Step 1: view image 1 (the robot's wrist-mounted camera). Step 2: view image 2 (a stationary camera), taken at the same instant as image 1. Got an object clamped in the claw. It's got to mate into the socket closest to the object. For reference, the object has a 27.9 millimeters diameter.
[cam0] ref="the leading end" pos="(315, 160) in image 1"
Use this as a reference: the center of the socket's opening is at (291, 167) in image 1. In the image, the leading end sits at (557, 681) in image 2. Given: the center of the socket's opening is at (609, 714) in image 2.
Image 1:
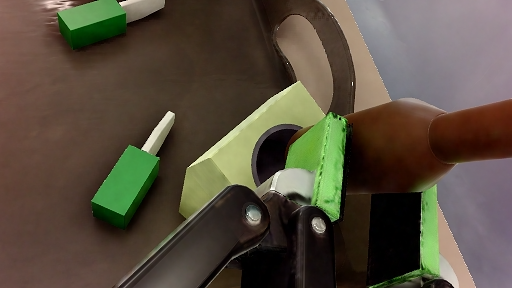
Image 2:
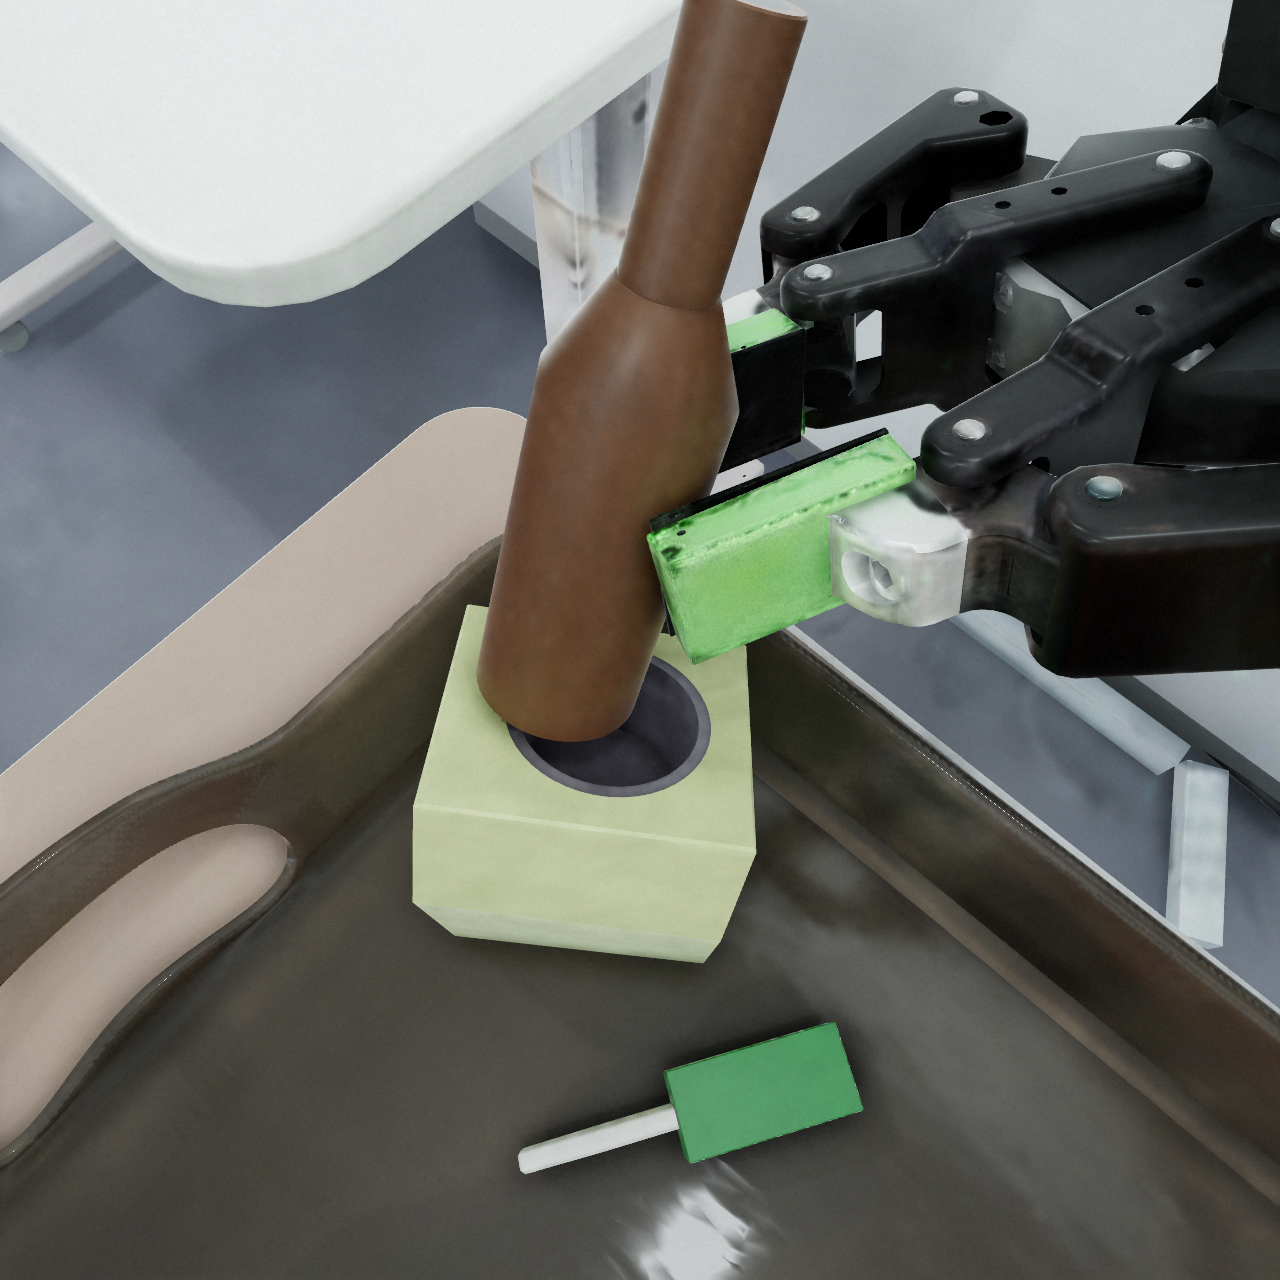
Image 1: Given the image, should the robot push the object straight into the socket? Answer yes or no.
No. Swing the object's tail end 4° toward the top of the picture and 4° to the far side, pivoting on its leading end. Move the object 11 mm to the near side. Then guide it straight in.

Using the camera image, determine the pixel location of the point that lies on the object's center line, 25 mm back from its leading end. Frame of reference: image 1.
(350, 154)

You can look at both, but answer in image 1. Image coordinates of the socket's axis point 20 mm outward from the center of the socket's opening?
(319, 159)

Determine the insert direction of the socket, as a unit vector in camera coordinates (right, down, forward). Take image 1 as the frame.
[-0.43, 0.19, 0.88]

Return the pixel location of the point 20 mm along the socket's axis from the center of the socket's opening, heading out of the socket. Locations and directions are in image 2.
(626, 628)

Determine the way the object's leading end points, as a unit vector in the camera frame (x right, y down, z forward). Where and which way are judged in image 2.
[-0.25, 0.73, 0.64]

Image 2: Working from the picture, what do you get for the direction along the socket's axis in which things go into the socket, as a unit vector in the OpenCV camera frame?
[-0.16, 0.72, 0.67]

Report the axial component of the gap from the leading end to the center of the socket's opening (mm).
2

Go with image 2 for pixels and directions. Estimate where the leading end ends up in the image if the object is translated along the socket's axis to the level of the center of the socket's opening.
(556, 688)

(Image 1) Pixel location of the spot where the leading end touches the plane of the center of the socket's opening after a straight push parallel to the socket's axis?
(313, 161)

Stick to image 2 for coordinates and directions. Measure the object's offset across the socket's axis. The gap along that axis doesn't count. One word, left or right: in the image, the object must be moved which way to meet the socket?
right

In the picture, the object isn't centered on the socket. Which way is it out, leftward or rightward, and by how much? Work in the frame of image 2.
Leftward, 10 mm
